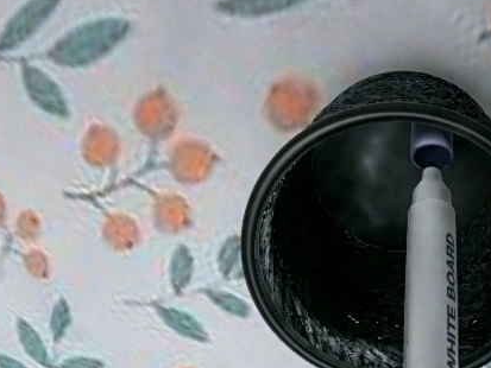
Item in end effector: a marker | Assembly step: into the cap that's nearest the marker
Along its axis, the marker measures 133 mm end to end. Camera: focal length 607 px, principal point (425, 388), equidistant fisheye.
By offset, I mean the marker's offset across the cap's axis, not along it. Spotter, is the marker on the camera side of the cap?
Yes

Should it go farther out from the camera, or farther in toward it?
Farther out from the camera, 7.3 mm.

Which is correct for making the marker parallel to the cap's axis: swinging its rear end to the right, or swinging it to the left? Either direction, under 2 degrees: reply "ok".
ok

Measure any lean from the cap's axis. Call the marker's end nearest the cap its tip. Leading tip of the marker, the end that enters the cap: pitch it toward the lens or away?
Toward the lens

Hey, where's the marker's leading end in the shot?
(431, 162)

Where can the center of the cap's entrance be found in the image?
(432, 157)

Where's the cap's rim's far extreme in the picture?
(432, 169)

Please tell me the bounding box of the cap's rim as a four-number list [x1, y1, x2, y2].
[413, 145, 450, 169]

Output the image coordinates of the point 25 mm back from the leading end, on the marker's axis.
(431, 212)

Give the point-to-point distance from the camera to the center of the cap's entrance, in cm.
23.1 cm

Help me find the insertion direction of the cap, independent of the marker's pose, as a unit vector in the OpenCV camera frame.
[-0.01, -0.94, 0.35]

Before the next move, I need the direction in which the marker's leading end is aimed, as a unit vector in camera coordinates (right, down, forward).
[0.01, -0.89, 0.46]

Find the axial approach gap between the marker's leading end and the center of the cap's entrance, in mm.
9.1 mm

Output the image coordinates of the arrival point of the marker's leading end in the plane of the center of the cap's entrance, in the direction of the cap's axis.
(431, 144)
